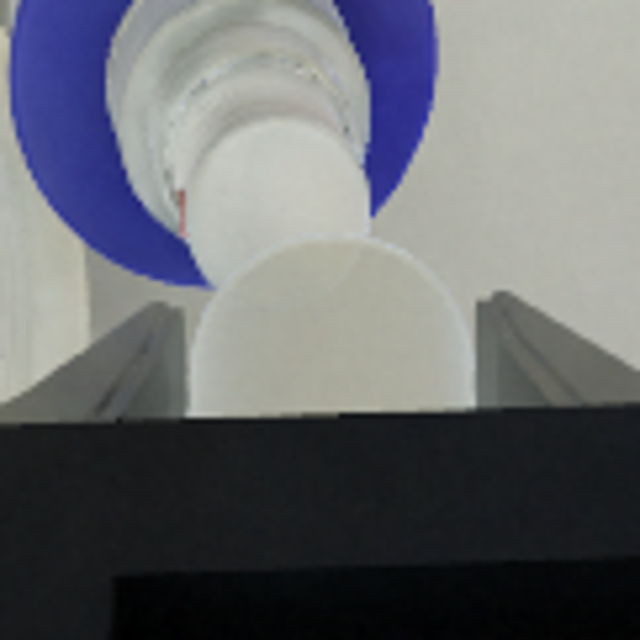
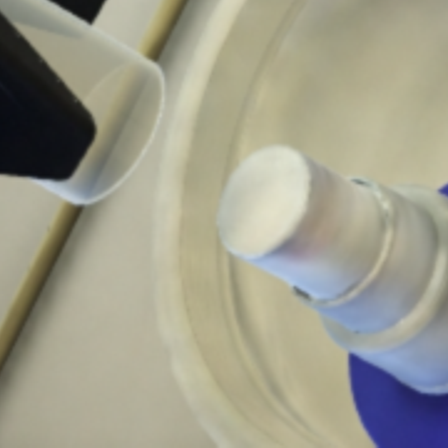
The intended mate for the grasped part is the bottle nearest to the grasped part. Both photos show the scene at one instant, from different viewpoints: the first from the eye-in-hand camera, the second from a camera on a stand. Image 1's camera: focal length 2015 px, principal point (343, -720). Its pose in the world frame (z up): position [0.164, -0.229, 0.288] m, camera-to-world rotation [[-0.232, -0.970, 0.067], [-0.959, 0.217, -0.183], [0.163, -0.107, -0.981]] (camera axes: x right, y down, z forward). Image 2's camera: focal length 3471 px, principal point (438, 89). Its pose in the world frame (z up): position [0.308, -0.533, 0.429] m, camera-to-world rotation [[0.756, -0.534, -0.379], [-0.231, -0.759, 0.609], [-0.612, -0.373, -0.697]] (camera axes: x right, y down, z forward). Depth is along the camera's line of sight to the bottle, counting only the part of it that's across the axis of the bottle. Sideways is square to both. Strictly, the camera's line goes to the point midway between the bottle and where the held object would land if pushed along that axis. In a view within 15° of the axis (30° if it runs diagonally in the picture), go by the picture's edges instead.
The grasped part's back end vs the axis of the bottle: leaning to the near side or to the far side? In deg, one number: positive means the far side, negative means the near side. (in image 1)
4
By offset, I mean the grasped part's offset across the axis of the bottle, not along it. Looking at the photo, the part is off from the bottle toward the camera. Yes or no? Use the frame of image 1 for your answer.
No
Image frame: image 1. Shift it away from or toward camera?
Toward
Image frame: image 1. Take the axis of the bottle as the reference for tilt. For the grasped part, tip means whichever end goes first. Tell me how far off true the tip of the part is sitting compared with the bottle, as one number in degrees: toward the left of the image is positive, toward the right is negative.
-10°
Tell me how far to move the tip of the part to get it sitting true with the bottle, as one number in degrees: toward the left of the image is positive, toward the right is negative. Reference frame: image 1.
10°
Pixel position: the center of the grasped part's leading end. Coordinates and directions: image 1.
(332, 372)
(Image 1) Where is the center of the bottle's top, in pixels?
(279, 215)
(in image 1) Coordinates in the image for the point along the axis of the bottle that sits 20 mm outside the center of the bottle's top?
(311, 299)
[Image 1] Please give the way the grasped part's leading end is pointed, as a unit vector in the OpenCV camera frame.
[-0.02, -0.02, 1.00]
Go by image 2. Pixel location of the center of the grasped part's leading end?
(111, 131)
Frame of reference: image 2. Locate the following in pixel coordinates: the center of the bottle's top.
(260, 199)
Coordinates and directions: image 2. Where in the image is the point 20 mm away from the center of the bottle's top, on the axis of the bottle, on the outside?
(166, 148)
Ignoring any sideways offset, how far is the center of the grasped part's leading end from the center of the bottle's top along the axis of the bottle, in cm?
2.9 cm
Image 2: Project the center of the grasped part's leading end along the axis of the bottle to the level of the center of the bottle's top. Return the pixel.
(249, 205)
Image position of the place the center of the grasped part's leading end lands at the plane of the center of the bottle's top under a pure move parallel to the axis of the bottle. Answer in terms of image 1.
(283, 239)
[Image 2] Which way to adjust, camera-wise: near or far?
Near.
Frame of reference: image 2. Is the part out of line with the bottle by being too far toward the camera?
No
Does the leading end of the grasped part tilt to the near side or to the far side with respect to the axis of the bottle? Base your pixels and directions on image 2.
near side
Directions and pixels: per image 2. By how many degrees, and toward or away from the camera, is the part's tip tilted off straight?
11 degrees, toward the camera.
